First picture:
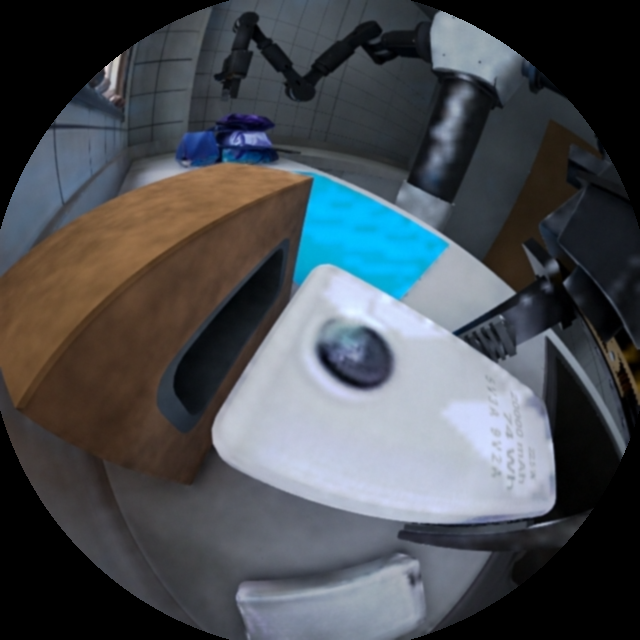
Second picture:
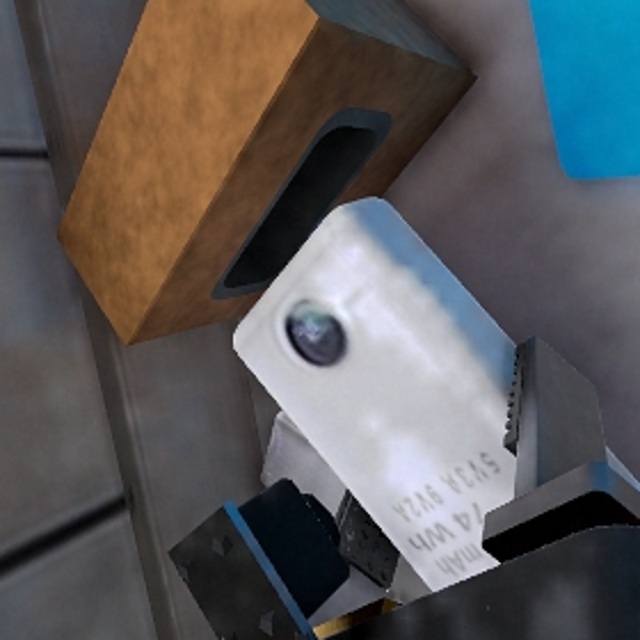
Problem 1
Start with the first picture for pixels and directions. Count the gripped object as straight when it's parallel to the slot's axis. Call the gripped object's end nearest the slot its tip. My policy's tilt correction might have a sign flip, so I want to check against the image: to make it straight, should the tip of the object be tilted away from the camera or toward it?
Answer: The tip should be tilted away from the camera.

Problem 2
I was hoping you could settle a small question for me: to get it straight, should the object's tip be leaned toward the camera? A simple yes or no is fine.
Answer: No

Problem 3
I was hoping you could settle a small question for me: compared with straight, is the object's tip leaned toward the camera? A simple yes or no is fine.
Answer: Yes

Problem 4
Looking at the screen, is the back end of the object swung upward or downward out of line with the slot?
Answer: downward

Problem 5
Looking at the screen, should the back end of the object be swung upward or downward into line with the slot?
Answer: upward

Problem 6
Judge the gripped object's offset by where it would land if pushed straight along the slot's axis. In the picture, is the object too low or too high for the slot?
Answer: It's too low in the picture.

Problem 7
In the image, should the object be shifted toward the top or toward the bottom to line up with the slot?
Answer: Toward the top

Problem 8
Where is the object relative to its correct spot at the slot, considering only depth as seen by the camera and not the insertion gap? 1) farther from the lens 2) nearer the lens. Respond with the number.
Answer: 2
